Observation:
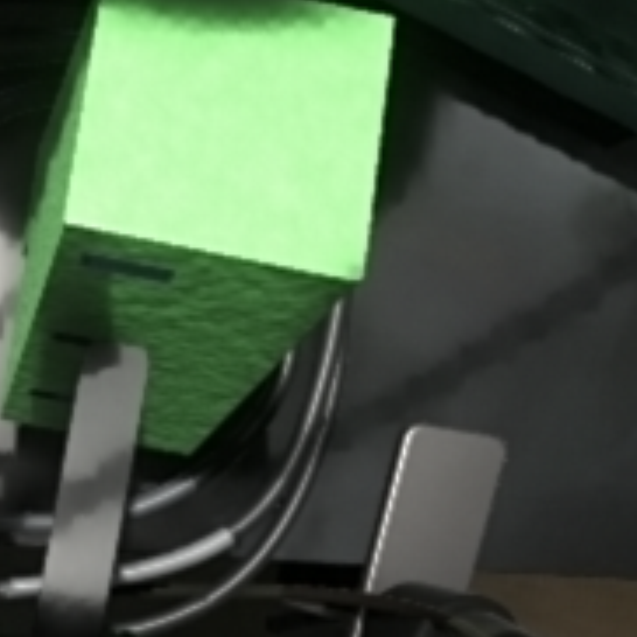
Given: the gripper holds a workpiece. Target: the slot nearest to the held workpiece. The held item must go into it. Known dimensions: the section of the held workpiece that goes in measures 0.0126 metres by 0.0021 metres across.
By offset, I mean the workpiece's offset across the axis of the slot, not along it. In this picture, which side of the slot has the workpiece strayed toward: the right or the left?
It has strayed toward the right.
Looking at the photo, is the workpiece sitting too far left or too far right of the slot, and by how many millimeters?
Too far right, 5.4 mm
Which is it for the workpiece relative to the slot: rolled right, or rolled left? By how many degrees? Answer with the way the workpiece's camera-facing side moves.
Left, 6°
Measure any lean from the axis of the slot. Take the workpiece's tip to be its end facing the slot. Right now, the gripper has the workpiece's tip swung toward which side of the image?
Right
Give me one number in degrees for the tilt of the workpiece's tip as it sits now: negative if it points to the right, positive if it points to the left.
-2°
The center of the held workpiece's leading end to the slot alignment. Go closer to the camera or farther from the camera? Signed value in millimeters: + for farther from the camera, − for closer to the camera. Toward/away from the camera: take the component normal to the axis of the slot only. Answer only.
+1.9
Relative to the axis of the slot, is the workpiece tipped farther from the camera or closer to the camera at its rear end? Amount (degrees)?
Farther, 9°
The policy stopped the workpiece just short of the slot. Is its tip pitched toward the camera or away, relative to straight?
Its tip is pitched toward the camera.
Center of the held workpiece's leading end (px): (119, 343)
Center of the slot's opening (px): (90, 343)
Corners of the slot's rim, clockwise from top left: (55, 331), (128, 345), (123, 354), (52, 340)
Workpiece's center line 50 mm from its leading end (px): (70, 607)
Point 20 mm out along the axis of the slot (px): (74, 443)
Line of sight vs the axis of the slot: 63°
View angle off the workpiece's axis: 72°
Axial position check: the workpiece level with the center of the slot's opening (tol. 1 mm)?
Yes
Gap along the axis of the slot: 0.4 mm
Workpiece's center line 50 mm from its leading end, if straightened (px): (79, 603)
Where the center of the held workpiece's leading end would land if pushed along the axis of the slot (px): (119, 341)
